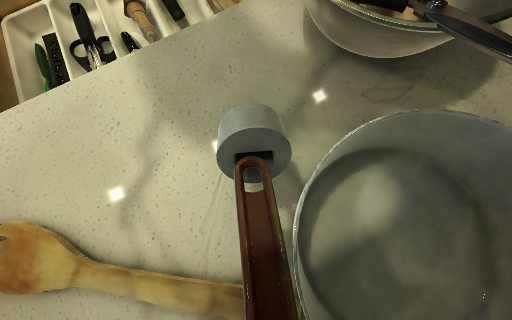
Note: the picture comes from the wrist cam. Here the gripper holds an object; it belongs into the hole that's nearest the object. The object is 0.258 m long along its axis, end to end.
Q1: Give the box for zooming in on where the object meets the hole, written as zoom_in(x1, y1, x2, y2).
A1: zoom_in(170, 140, 330, 300)
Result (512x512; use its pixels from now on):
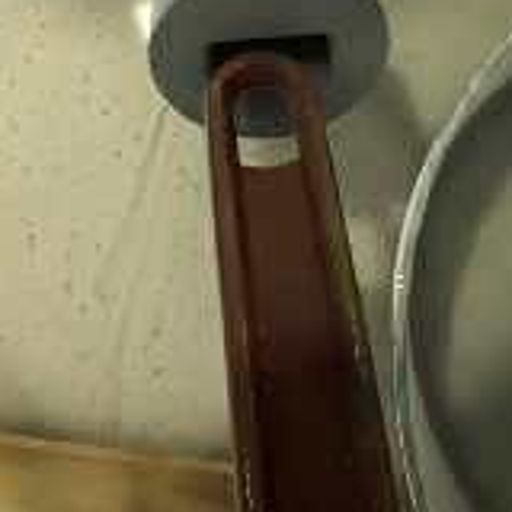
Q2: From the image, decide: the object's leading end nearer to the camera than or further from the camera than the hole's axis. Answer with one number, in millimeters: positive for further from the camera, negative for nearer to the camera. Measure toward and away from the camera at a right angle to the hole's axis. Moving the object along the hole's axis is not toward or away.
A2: -2.7
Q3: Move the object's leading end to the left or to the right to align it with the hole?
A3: Right
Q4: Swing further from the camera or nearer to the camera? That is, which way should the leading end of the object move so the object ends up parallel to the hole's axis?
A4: Further
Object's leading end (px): (254, 56)
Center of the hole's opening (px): (270, 60)
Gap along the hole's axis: 1.4 mm
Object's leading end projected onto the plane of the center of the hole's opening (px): (254, 51)
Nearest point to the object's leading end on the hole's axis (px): (271, 65)
